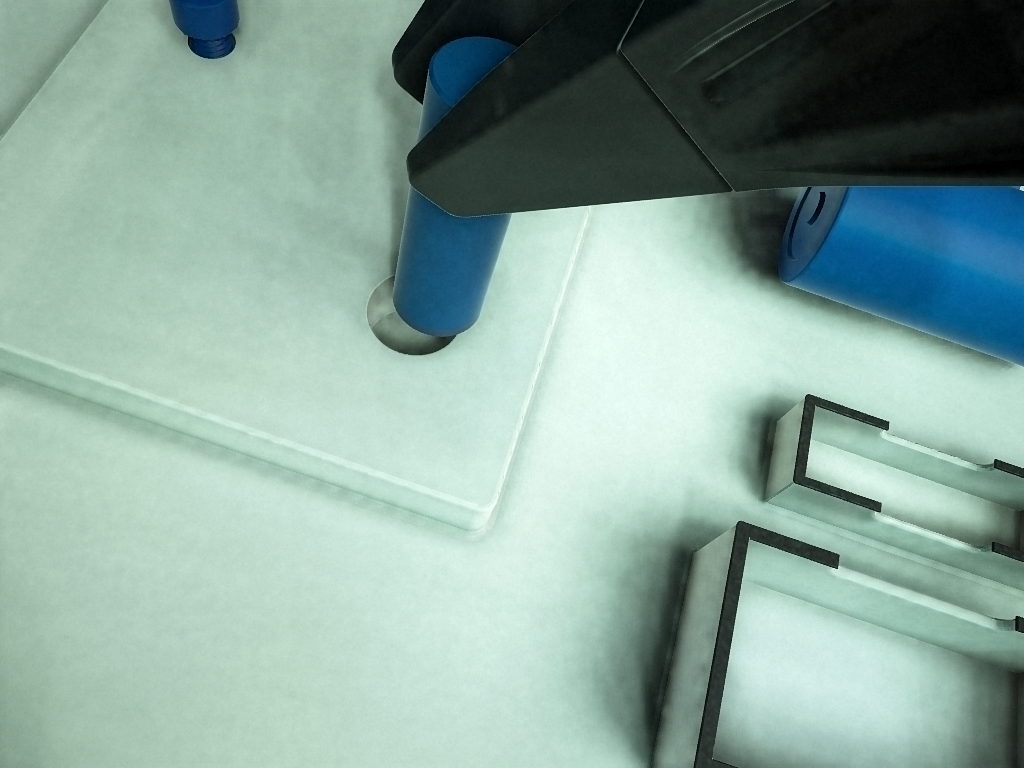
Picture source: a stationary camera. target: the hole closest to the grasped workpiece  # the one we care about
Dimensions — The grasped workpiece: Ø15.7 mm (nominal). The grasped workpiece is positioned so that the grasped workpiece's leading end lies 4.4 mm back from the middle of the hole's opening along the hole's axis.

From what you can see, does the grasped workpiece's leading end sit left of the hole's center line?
No
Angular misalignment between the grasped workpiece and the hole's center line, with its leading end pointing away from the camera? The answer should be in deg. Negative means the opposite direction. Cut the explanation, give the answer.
-5
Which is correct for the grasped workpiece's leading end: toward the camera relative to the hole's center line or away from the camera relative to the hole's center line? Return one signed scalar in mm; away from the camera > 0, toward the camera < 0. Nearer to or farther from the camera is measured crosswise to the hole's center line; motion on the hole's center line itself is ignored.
1
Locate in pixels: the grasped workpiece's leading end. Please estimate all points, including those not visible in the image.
(437, 300)
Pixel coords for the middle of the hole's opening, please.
(415, 312)
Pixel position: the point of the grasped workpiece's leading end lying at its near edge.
(432, 337)
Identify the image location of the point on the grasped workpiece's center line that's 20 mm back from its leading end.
(455, 225)
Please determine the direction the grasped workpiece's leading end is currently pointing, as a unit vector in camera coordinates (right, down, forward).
[-0.21, 0.50, 0.84]
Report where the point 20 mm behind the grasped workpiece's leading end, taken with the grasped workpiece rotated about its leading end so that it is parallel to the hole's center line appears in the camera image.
(448, 234)
